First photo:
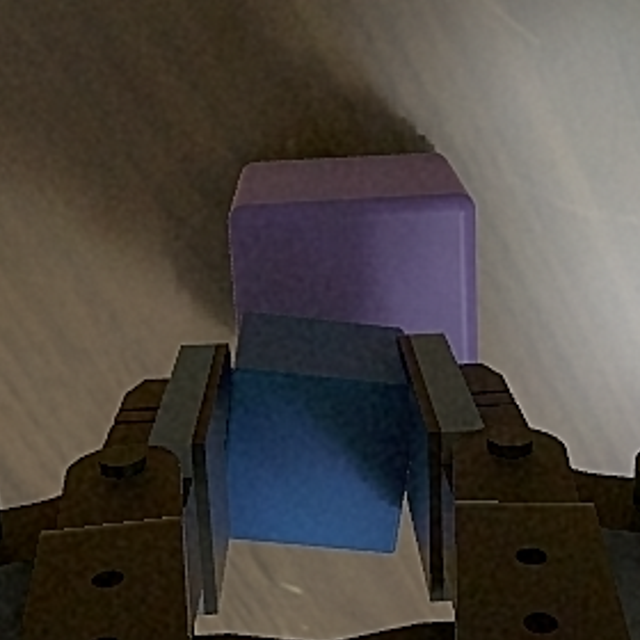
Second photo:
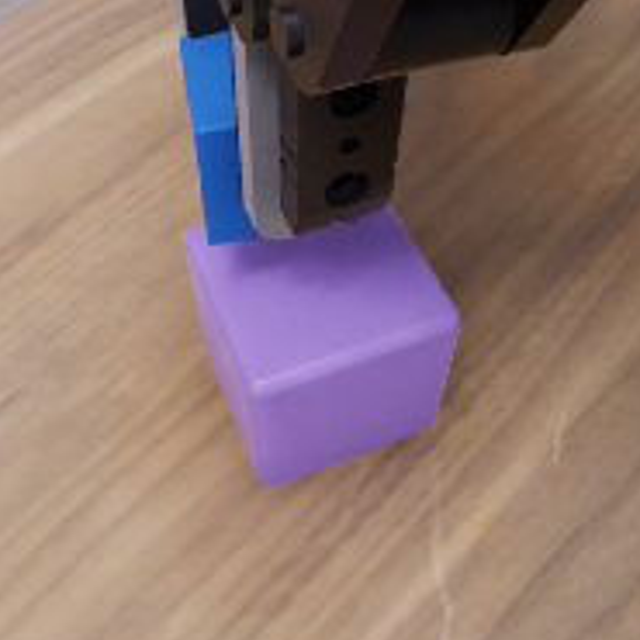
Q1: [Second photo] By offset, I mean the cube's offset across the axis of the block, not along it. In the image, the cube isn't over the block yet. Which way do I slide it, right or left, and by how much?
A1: Right, 8 mm
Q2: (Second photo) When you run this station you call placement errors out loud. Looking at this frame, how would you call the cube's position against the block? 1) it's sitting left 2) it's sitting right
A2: 1
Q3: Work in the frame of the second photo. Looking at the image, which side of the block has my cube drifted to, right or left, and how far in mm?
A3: Left, 8 mm
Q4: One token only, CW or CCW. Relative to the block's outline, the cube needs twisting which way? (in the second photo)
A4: CCW
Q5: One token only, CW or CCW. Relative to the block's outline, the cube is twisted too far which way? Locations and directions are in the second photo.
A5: CW
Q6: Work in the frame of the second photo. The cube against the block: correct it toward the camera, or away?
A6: toward the camera
